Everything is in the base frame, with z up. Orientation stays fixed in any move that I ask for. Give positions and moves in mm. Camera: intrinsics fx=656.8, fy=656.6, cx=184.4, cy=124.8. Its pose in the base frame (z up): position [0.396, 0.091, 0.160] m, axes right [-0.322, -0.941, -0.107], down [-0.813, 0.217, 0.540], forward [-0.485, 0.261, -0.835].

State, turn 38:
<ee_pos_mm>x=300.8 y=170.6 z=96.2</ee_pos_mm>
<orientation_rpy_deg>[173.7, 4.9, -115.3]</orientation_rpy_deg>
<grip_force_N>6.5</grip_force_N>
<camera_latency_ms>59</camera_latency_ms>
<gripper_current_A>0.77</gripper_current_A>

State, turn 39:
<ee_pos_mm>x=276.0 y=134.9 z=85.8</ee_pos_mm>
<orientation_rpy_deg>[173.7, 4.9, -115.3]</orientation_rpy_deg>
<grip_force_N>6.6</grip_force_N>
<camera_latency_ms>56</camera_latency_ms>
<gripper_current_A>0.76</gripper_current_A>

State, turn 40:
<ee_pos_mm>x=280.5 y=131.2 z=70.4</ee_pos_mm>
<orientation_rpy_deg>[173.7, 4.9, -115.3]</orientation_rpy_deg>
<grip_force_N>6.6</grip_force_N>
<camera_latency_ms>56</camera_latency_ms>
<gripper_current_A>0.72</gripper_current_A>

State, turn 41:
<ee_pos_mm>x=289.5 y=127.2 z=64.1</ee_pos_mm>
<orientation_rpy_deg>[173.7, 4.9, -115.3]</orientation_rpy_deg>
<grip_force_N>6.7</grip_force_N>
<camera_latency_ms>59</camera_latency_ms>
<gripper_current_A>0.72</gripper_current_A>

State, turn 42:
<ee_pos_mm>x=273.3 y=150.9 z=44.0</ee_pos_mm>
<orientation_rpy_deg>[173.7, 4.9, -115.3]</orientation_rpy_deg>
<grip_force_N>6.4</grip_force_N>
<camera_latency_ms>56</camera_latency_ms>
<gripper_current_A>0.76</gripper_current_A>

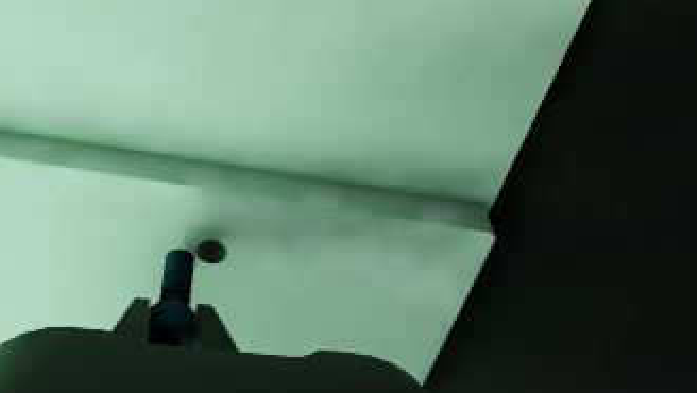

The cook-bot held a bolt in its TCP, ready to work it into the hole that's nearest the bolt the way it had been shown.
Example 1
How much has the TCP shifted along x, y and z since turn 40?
x=-7.2 y=19.7 z=-26.4
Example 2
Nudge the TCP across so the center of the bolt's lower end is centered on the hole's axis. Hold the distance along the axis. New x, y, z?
x=269.7 y=143.0 z=44.0
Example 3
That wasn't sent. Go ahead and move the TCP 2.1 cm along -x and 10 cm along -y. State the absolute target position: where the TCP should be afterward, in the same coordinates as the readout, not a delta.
x=252.3 y=50.9 z=44.0
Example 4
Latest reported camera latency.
56 ms
